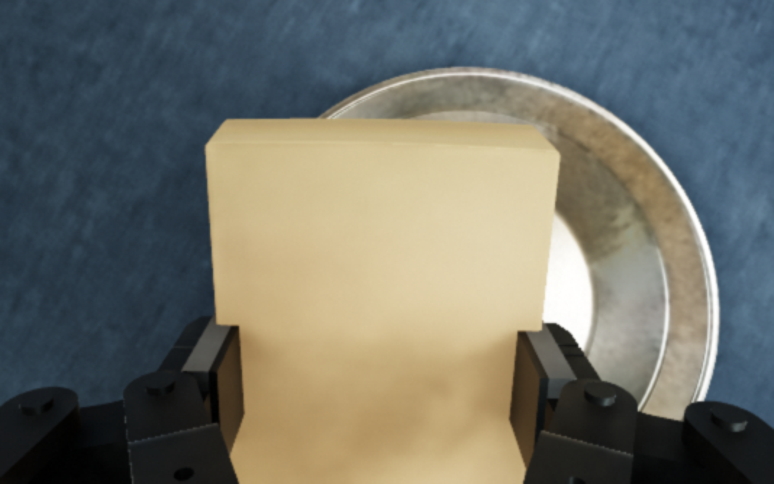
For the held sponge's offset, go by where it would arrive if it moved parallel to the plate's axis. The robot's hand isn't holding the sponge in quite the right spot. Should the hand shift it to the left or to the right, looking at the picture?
It should shift it to the right.
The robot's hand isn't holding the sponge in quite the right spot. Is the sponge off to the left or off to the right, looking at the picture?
It's off to the left.
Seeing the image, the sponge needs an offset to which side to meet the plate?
The right
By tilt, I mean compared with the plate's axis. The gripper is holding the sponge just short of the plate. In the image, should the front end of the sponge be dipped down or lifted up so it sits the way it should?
down
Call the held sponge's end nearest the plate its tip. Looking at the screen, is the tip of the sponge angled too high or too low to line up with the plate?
Too high
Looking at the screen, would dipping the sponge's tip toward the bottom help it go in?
Yes
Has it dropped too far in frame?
No
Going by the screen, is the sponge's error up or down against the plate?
The error is up on the screen.
